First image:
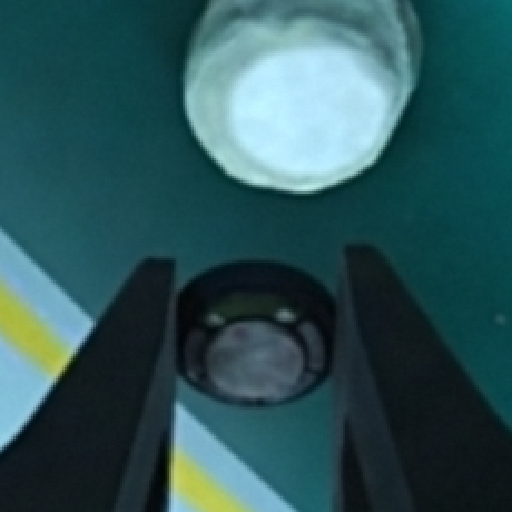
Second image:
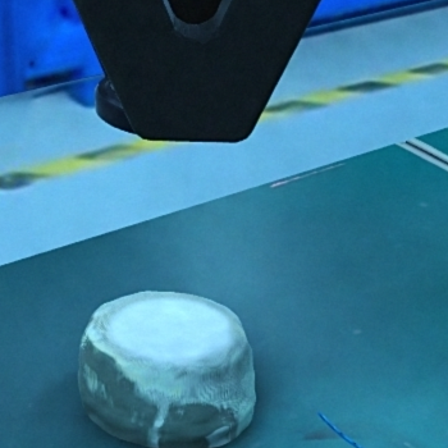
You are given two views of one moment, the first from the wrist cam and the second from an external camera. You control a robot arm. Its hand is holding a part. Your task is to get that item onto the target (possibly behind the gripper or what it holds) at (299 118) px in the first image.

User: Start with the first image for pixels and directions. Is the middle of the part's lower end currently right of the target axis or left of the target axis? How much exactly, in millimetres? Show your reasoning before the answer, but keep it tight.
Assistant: Leading end at (254, 326), target at (299, 118)
Gap along the axis ≈ 30.1 mm
Pushed straight on, it lands at (256, 129)
Its miss has a component of 43.5 px left
Scale that way ≈ 9.22 px/mm
Offset = 43.5 / 9.22 = 4.7 mm
=> left, 4.7 mm
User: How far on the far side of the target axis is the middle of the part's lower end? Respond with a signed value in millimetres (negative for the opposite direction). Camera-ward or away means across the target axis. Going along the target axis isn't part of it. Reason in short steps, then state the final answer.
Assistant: The first image: leading end at (254, 326), target at (299, 118)
The second image: leading end at (155, 113), target at (166, 324)
Let g be the gap along the axis, d the offset away from the first image's camera, and s the offset to the right in the first image
s ≈ -4.7 mm
In the first image it looks 18.9 mm out along the axis: 0.59 g + 0.81 d + 0.02 s = 18.9
In the second image it looks 28.0 mm out along the axis: 0.85 g - 0.05 d - 0.52 s = 28.0
Solving: g = 30.2 mm, d = 1.5 mm
=> 1.5
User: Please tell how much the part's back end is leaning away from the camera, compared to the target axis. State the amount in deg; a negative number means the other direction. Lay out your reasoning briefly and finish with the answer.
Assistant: If it were straight, the part would be seen about 45° from end-on
It's seen about 42° from end-on
Its back end leans 45 - 42 = 3° toward the camera, so its leading end points away from the camera
=> -3
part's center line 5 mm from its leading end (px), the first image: (254, 363)
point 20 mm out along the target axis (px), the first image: (304, 240)
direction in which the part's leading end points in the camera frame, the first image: [0.02, -0.42, 0.91]
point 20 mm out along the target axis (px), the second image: (168, 198)
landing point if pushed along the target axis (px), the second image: (153, 307)
